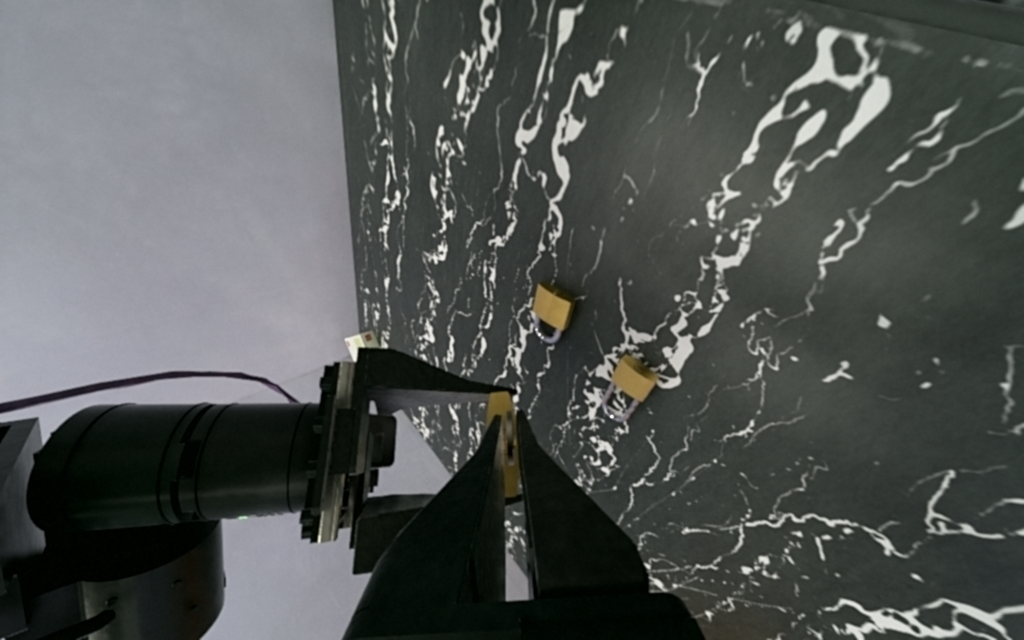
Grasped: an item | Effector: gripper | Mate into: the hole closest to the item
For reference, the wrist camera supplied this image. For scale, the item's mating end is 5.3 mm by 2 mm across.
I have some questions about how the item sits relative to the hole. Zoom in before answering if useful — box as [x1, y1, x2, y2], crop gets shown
[470, 400, 570, 500]
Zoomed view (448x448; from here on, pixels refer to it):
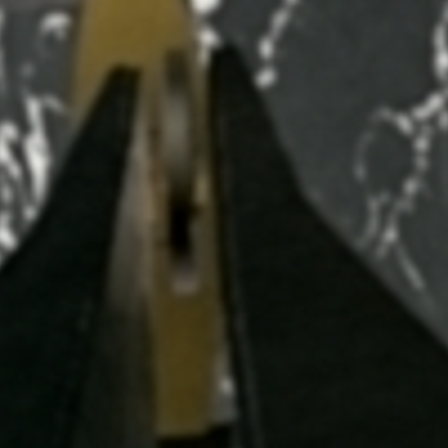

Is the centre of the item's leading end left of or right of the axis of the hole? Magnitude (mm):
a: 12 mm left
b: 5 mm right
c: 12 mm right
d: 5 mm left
b

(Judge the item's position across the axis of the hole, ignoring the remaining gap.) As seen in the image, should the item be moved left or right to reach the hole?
Left

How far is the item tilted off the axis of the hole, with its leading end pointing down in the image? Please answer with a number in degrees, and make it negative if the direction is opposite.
-1.4

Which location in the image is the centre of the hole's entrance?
[146, 188]

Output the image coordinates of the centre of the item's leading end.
[195, 182]

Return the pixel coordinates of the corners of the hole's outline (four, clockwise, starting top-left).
[132, 158], [154, 156], [160, 218], [137, 220]

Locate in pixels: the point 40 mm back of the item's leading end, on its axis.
[177, 167]

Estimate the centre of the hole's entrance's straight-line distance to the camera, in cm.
17.7 cm

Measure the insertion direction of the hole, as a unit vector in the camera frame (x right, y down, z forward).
[0.05, 0.37, 0.93]

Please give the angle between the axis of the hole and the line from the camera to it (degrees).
5.3°

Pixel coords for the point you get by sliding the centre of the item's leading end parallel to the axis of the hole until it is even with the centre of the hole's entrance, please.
[197, 184]

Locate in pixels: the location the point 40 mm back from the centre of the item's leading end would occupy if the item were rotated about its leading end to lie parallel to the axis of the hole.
[171, 155]
